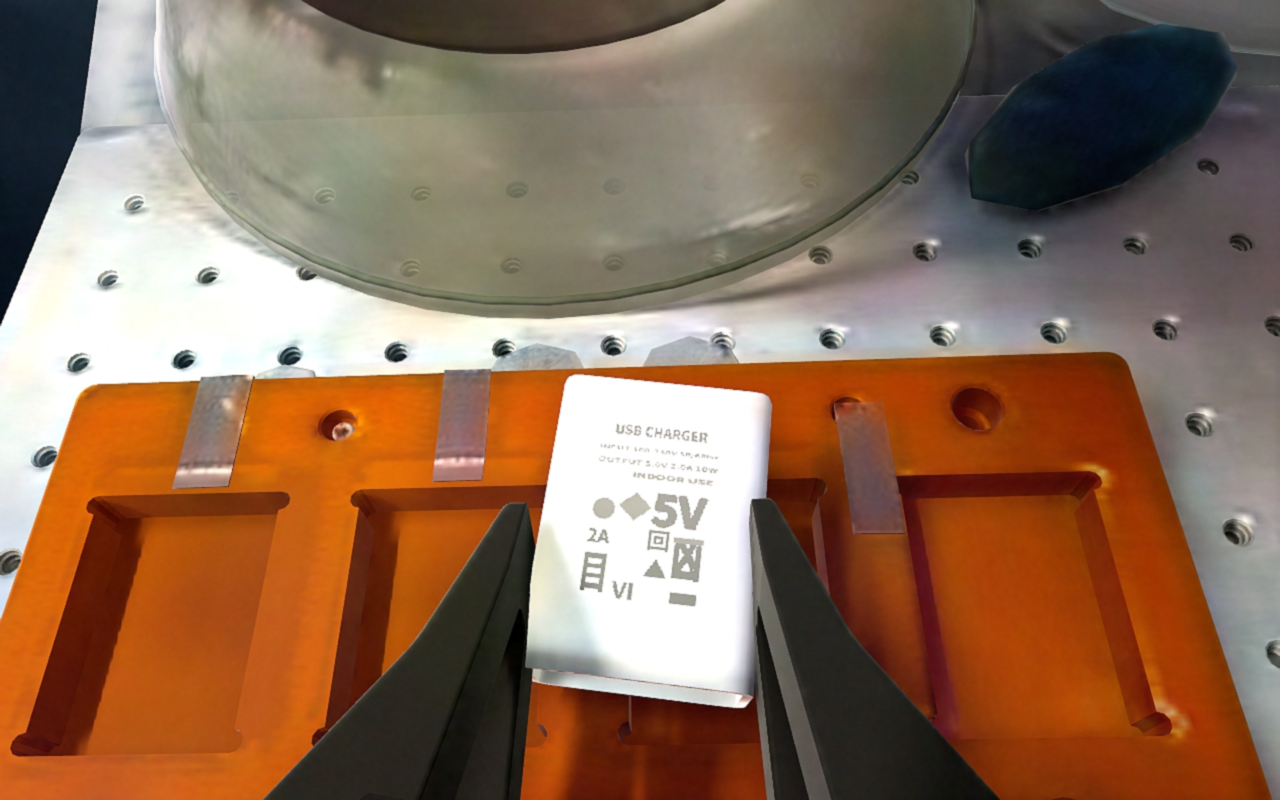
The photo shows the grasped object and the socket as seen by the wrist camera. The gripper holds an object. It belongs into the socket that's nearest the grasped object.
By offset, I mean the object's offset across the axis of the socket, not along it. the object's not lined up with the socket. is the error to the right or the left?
to the left
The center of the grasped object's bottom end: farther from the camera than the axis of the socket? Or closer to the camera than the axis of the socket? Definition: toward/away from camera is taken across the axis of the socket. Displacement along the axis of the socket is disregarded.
farther
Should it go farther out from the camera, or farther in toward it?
Farther in toward the camera, 4.8 mm.
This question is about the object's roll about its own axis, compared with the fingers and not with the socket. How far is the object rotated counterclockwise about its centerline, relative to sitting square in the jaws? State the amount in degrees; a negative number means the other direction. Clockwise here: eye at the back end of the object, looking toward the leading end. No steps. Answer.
-7
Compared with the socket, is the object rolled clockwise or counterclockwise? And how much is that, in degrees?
8° clockwise
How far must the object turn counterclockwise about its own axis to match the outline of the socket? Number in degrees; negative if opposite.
8
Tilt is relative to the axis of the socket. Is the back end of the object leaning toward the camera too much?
Yes
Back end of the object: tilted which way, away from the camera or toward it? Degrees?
Toward the camera, 9°
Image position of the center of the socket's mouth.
[728, 602]
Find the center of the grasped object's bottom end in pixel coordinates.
[653, 556]
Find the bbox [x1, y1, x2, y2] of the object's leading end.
[537, 421, 760, 708]
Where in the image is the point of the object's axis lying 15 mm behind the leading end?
[652, 534]
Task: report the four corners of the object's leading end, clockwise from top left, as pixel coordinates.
[578, 421], [760, 440], [739, 708], [537, 683]
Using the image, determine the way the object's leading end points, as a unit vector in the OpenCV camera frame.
[0.03, 0.38, 0.93]
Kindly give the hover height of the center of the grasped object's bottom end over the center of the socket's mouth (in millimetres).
8.0
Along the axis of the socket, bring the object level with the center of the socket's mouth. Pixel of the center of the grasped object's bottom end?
[654, 572]
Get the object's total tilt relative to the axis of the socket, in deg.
9
